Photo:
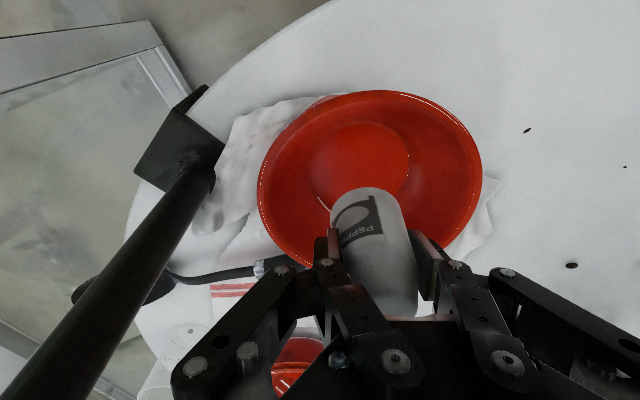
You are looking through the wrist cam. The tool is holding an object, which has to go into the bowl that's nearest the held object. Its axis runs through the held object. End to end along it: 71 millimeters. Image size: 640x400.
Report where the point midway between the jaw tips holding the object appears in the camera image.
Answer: [369, 243]
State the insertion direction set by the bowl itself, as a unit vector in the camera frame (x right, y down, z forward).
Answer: [0.00, -0.56, 0.83]
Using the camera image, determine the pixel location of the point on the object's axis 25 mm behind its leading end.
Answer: [370, 243]
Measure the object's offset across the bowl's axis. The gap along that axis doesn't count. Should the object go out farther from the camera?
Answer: Yes
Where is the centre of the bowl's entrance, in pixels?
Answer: [367, 204]
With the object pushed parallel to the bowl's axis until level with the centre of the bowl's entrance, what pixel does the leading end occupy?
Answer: [359, 191]
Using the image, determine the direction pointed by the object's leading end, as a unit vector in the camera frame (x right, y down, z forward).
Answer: [0.00, -0.55, 0.84]
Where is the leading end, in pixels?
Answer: [364, 216]
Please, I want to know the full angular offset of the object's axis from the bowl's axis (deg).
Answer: 1.1
